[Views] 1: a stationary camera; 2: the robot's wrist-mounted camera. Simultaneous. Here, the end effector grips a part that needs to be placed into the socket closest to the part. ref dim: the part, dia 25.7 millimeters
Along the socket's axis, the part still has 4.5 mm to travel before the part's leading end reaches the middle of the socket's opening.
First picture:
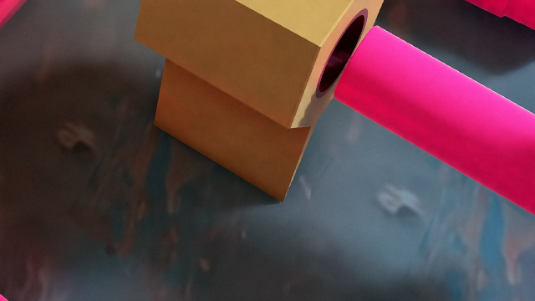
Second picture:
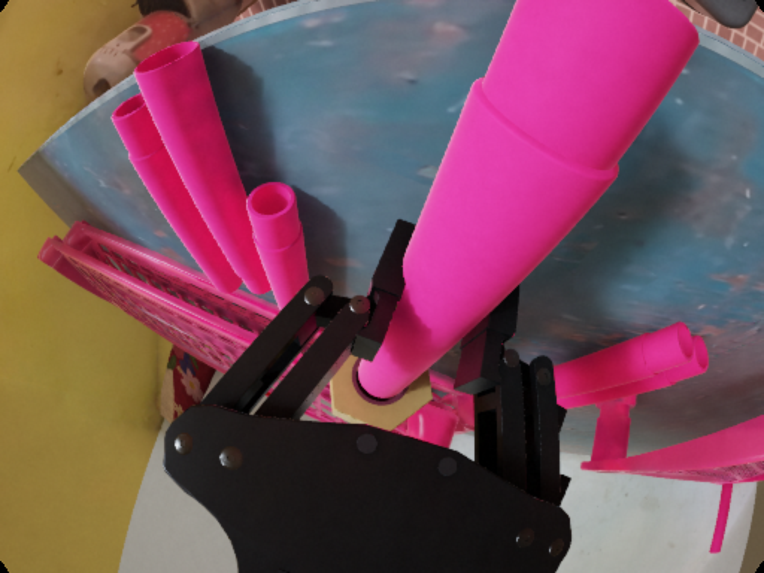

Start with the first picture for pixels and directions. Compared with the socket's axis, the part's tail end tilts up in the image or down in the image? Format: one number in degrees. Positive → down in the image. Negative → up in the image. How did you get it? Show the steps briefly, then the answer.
Leading end at (354, 61)
50 mm back along its center line: (498, 144)
If it were straight, that would be at (500, 141)
The difference has a component of 3.4 px down in the image
At about 3.39 px/mm, that's 3.4 / 3.39 = 1.0 mm
Its tail end leans asin(1.0 / 50) = 1° that way, so its leading end points up in the image
=> 1
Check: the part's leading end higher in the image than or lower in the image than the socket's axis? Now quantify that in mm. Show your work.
Leading end at (354, 61), socket at (342, 54)
Gap along the axis ≈ 4.5 mm
Pushed straight in, it lands at (342, 54)
Its miss has a component of 0.7 px down in the image
Scale that way ≈ 3.26 px/mm
Offset = 0.7 / 3.26 = 0.2 mm
=> 0.2 mm lower
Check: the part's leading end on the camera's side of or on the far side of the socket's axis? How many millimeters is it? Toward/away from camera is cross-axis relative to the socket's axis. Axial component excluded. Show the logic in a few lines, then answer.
The first picture: leading end at (354, 61), socket at (342, 54)
The second picture: leading end at (383, 373), socket at (381, 376)
Let g be the gap along the axis, d the offset away from the first picture's camera, and s the offset downward in the first picture
s ≈ 0.2 mm
In the first picture it looks 4.5 mm out along the axis: 0.98 g + 0.2 d = 4.5
In the second picture it looks -0.3 mm across the axis (right is positive): -0.73 d + 0.68 s = -0.3
Solving: g = 4.5 mm, d = 0.6 mm
=> 0.6 mm to the far side
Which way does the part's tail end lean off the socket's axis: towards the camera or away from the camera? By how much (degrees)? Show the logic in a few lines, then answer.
If it were straight, the part would be seen about 79° from end-on
It's seen about 83° from end-on
Its tail end leans 83 - 79 = 4° away from the camera, so its leading end points towards the camera
=> 4° away
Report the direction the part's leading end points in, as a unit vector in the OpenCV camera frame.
[-0.85, -0.51, 0.15]
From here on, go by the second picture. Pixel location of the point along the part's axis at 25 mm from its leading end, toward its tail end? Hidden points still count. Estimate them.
(393, 360)
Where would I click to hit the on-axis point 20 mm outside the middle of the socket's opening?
(388, 369)
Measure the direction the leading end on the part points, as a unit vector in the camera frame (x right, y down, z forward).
[-0.17, 0.49, 0.86]
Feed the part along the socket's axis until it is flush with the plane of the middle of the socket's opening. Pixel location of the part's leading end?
(381, 375)
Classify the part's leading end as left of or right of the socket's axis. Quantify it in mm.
0.2 mm right
